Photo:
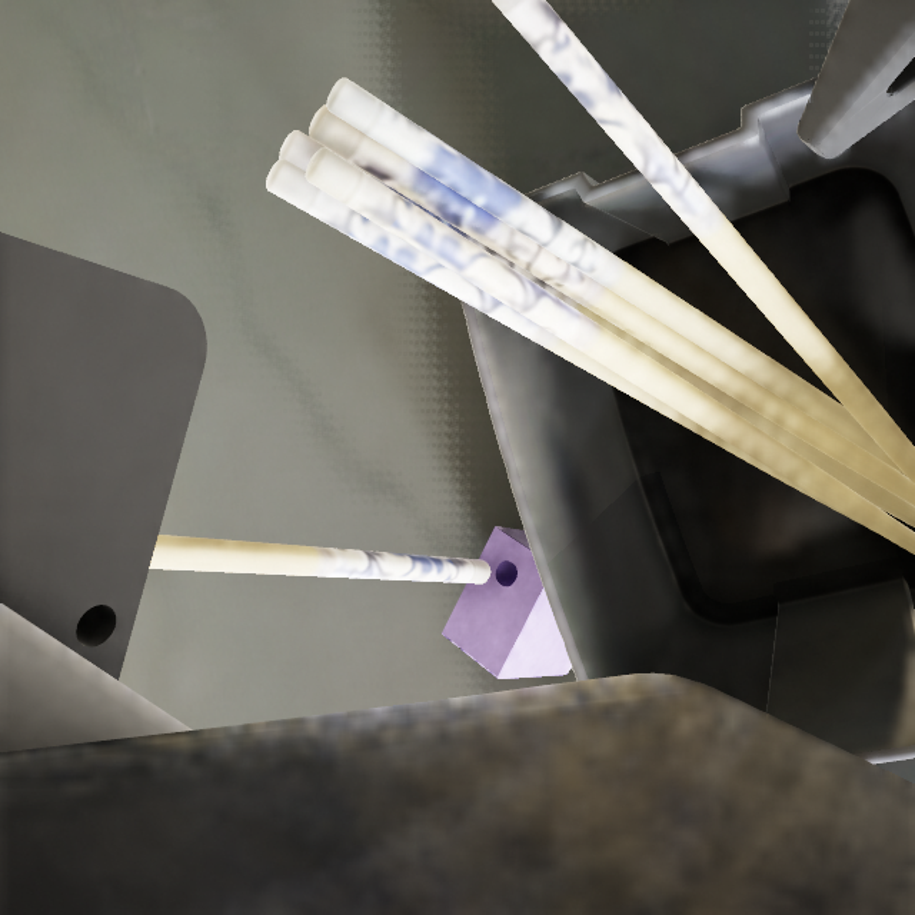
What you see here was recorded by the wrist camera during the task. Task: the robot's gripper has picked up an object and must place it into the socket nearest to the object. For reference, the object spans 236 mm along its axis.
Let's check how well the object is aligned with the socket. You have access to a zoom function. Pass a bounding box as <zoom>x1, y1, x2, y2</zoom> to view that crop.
<zoom>390, 470, 540, 620</zoom>
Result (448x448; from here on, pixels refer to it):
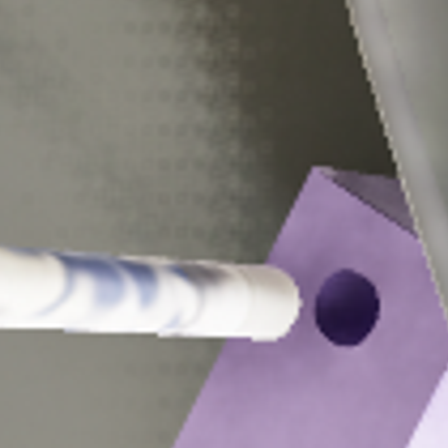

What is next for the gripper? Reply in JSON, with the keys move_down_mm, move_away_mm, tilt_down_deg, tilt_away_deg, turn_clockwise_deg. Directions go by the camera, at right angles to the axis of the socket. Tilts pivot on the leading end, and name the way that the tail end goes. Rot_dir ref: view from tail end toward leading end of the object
{"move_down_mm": -0.1, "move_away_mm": -7.4, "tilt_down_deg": -1, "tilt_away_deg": -1, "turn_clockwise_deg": 0}

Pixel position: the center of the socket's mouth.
(346, 308)

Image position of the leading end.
(275, 302)

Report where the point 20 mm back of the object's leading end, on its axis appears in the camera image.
(160, 295)

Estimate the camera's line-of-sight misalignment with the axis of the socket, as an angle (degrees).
33

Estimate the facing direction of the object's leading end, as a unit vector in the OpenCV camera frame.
[0.59, 0.13, 0.80]

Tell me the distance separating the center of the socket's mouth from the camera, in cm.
31.2 cm

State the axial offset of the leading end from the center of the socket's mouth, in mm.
2.4

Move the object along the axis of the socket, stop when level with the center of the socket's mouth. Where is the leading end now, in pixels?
(288, 304)

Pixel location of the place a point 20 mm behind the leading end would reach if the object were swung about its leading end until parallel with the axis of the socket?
(162, 292)
